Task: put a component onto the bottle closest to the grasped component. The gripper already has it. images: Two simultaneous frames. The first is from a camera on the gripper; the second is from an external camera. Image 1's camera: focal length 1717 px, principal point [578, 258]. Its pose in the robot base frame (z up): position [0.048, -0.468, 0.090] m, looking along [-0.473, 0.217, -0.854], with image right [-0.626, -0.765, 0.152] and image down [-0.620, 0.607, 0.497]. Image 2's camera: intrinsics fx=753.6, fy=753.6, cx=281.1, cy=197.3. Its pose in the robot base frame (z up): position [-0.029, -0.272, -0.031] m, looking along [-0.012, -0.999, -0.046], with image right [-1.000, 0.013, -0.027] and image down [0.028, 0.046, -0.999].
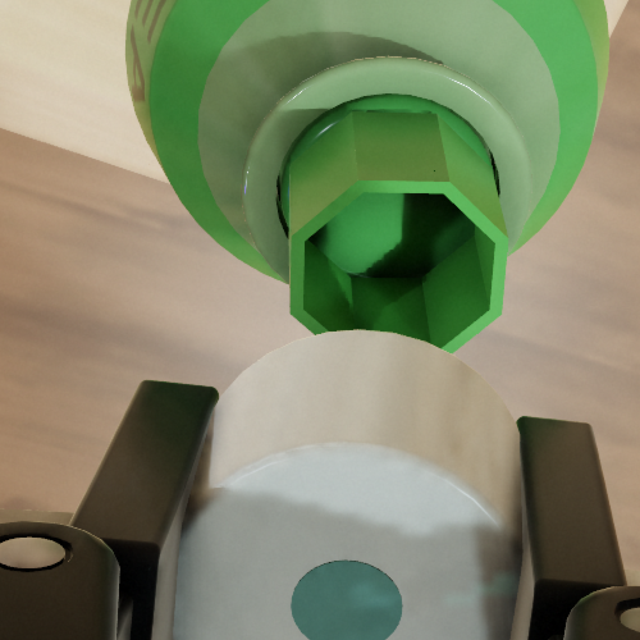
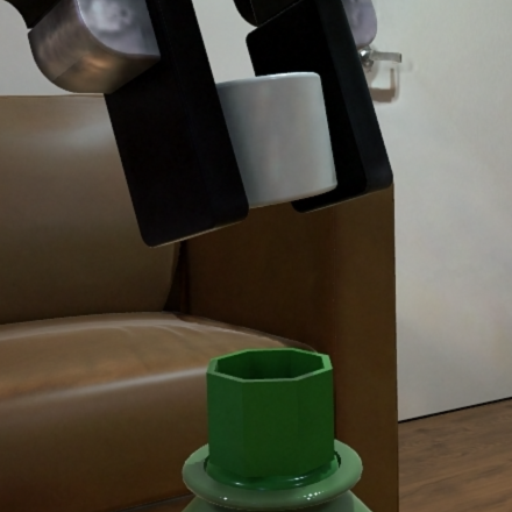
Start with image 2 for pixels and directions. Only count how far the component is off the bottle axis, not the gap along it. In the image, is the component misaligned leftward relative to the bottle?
Yes

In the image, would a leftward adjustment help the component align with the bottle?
No

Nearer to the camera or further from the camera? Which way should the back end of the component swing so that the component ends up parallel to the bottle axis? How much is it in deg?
Further, 1°

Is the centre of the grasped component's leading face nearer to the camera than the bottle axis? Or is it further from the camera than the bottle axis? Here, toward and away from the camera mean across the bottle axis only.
Nearer

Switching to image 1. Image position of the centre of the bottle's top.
[399, 276]

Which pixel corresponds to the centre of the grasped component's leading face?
[364, 470]

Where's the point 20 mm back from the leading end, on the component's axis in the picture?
[347, 601]

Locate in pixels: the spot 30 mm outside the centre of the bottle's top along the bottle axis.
[419, 441]

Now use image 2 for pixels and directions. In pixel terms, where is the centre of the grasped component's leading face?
[255, 201]

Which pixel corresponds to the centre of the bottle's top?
[269, 363]

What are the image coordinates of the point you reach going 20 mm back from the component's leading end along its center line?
[236, 90]

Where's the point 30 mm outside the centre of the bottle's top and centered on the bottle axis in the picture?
[265, 204]

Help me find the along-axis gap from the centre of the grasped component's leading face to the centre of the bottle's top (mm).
30.9 mm

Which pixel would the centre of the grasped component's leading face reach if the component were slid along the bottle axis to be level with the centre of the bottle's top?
[260, 371]

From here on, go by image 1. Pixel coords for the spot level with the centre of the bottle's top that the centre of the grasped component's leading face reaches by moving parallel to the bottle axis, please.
[351, 297]

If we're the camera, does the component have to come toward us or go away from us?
toward us

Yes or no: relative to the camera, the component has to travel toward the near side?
Yes
